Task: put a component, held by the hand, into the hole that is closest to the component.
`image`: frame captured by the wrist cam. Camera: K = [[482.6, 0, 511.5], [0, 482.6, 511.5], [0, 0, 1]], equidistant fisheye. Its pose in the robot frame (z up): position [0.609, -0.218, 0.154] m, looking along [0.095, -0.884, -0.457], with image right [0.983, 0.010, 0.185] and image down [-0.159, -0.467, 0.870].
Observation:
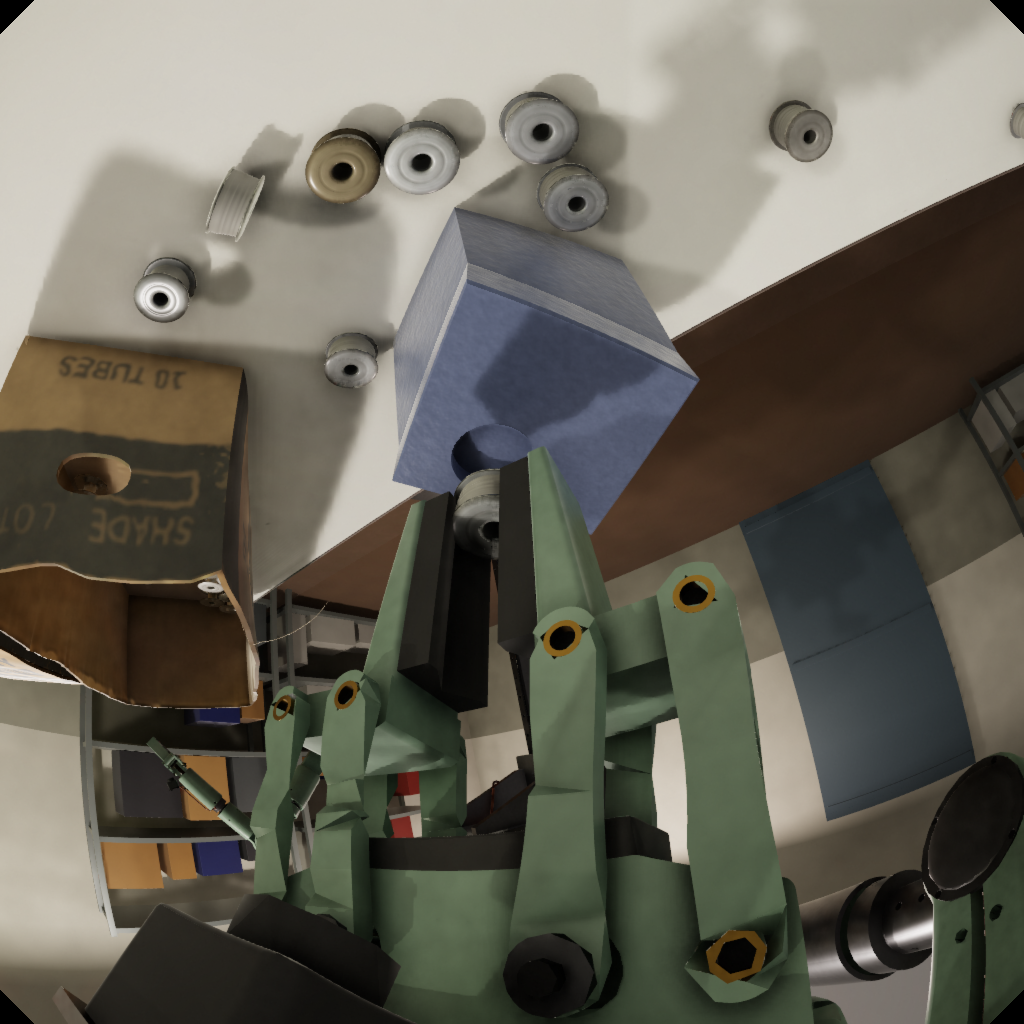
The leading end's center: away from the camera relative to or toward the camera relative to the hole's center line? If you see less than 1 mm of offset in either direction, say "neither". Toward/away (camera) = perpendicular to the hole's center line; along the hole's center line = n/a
toward

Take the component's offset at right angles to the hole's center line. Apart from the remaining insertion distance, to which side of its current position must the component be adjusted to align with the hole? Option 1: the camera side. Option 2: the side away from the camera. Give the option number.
2

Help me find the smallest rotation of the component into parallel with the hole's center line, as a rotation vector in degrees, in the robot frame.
[1, 4, -1]

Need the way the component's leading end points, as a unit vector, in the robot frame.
[0.18, -0.35, -0.92]

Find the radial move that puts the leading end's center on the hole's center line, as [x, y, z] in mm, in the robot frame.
[0.0, -1.7, 0.6]

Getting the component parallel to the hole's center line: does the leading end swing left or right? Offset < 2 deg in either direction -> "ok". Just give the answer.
left

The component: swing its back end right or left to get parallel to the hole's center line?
right

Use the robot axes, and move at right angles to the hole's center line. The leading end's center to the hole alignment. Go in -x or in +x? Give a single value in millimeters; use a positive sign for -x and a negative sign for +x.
0.0
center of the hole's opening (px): (492, 459)
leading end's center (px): (495, 500)
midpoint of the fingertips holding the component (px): (495, 513)
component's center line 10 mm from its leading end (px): (494, 526)
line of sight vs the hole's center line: 36 deg
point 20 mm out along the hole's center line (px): (495, 504)
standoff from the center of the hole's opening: 20.4 mm
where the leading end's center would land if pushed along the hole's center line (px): (492, 455)
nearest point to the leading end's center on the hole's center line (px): (496, 505)
